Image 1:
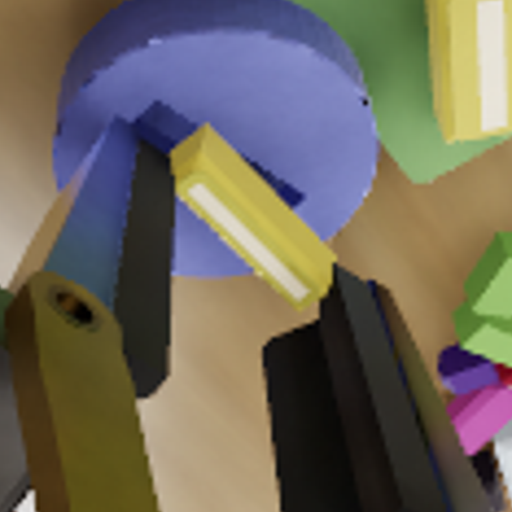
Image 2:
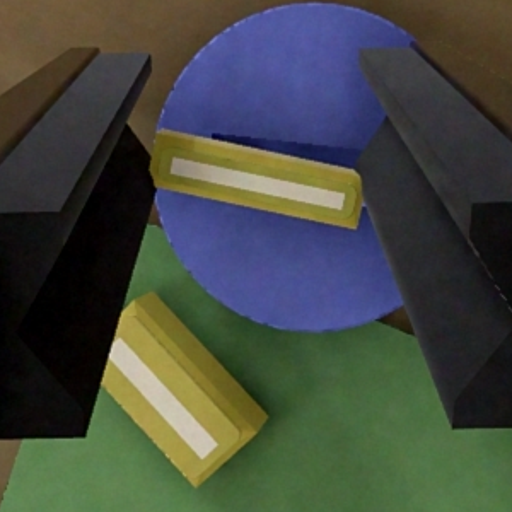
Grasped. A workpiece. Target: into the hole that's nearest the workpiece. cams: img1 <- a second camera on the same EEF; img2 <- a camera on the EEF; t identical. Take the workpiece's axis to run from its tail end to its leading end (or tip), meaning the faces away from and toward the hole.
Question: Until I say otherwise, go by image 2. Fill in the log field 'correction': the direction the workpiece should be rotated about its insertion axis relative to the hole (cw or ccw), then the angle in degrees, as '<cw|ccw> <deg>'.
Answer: ccw 6
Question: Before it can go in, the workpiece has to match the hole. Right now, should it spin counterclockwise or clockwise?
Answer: counterclockwise
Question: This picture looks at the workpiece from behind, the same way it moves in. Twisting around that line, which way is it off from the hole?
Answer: Clockwise.
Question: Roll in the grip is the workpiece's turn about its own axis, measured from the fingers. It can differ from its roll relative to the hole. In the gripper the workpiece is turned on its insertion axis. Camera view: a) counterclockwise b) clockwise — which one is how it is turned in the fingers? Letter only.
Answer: b
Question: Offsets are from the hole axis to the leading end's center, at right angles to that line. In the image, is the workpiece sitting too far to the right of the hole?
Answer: No
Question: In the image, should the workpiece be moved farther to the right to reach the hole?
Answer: Yes
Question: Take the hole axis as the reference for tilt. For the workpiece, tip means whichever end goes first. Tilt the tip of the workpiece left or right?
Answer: Right
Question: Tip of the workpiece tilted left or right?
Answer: Left
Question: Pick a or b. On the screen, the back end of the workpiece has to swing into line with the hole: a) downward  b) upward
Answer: b
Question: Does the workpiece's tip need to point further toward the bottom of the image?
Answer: Yes
